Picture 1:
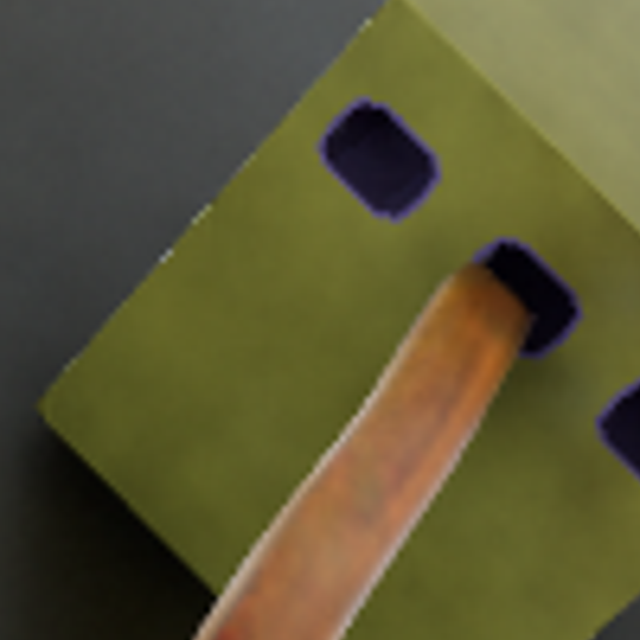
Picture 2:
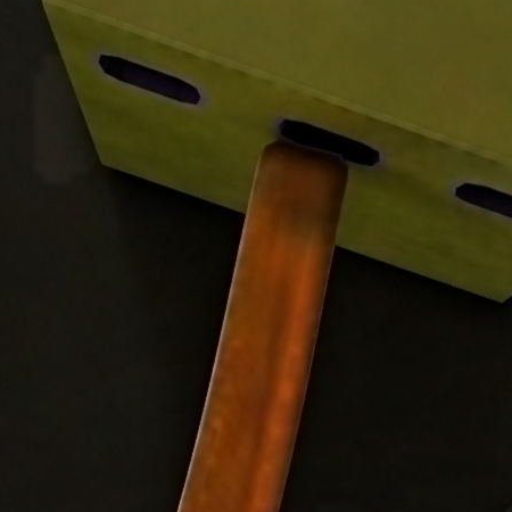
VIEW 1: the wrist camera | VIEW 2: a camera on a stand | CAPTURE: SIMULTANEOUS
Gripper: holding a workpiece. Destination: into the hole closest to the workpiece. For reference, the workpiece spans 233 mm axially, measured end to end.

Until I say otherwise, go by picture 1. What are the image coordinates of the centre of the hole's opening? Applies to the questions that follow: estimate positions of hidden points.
[519, 298]
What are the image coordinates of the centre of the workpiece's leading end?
[486, 303]
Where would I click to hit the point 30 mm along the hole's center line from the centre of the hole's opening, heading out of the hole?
[402, 410]
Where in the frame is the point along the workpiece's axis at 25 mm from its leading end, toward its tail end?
[418, 408]
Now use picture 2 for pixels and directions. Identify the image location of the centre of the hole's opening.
[329, 143]
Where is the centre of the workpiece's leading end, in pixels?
[307, 150]
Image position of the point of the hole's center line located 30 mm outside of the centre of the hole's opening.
[231, 420]
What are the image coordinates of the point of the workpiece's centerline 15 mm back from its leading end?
[275, 287]
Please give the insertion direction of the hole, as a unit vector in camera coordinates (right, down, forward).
[0.31, -0.92, 0.22]
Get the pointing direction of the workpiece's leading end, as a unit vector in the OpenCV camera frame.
[0.19, -0.95, 0.26]
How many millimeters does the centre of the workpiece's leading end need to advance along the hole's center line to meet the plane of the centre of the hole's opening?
0.9 mm
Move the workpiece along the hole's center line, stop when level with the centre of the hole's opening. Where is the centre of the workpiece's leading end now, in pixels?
[310, 142]
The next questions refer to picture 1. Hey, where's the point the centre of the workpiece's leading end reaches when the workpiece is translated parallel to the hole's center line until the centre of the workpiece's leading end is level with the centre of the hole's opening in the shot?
[489, 300]
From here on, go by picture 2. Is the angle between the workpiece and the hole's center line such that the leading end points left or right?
Left
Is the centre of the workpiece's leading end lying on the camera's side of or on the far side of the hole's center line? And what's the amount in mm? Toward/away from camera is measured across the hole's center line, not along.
Far side, 2.5 mm
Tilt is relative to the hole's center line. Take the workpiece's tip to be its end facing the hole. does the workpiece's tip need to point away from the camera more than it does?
no
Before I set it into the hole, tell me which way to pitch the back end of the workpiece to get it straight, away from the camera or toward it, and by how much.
Away from the camera by 3°
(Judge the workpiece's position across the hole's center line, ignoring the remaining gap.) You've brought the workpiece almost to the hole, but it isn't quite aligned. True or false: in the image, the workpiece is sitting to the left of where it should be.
True
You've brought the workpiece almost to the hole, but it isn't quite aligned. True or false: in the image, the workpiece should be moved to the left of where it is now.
False
